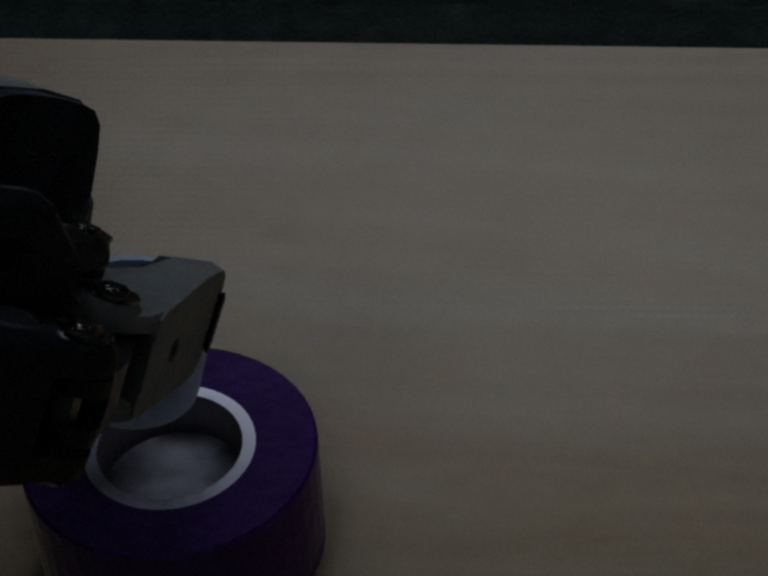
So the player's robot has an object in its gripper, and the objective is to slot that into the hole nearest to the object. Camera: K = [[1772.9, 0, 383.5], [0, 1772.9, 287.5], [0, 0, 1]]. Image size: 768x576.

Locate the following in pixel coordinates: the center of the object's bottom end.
(131, 395)

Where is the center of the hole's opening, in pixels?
(169, 445)

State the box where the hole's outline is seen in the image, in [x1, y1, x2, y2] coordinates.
[96, 394, 242, 498]

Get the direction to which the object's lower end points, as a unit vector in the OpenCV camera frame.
[-0.10, 0.86, 0.50]

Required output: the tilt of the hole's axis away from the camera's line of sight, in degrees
45

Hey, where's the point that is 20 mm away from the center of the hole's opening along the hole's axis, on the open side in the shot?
(157, 370)

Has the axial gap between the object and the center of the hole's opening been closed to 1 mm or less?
no

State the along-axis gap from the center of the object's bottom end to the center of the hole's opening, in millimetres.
11

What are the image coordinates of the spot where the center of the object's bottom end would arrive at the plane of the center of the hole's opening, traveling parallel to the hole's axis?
(139, 436)

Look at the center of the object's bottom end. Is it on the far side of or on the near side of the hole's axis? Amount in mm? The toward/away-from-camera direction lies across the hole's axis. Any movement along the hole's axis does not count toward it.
4 mm to the far side

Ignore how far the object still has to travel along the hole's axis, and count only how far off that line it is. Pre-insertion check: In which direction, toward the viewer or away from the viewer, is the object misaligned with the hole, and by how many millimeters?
Away from the viewer, 4 mm

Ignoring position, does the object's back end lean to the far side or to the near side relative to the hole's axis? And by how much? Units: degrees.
9 degrees to the far side

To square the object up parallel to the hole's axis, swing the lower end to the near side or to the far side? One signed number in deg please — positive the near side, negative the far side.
-9

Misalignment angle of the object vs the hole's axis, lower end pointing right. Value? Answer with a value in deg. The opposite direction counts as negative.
-10

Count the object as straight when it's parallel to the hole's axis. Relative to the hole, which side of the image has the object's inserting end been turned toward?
Left
